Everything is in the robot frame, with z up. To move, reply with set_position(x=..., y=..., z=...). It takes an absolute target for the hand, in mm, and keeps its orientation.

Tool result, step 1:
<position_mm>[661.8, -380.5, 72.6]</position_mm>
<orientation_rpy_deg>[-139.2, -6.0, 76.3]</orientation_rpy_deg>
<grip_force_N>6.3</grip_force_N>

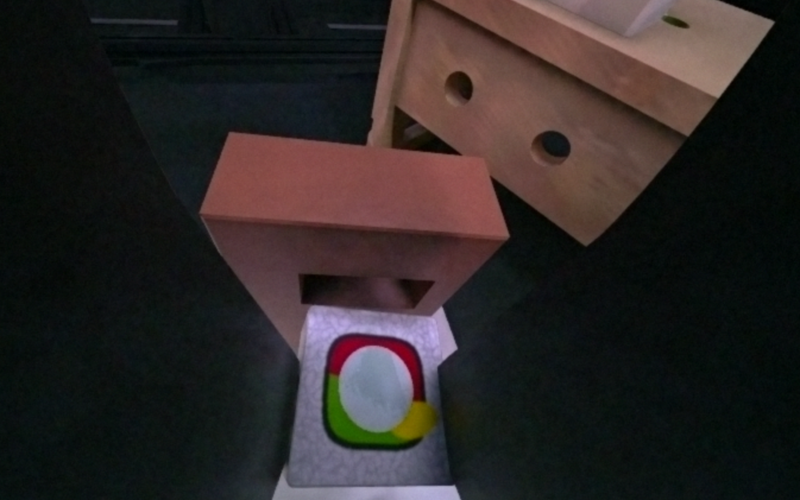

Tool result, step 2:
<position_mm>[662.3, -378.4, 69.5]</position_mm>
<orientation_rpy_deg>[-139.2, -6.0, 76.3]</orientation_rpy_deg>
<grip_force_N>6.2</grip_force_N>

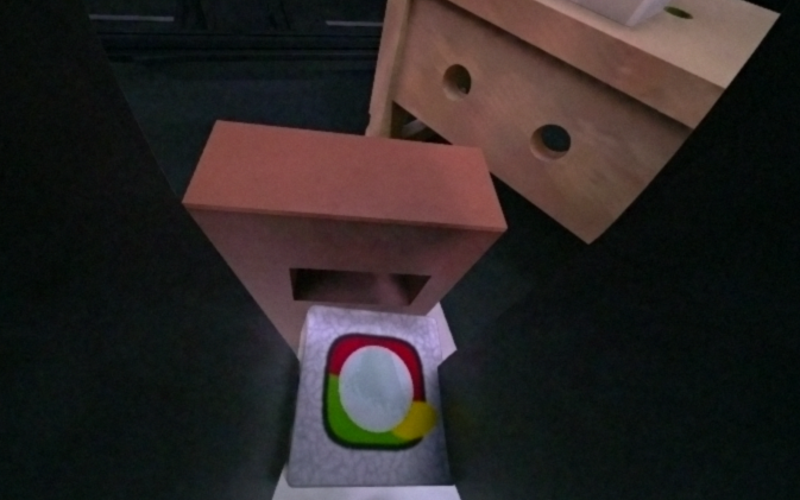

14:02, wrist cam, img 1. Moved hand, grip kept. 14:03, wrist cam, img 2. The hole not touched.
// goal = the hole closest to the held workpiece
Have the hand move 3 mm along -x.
set_position(x=659.3, y=-378.4, z=69.5)
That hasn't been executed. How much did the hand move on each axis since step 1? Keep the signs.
[0.5, 2.1, -3.1]
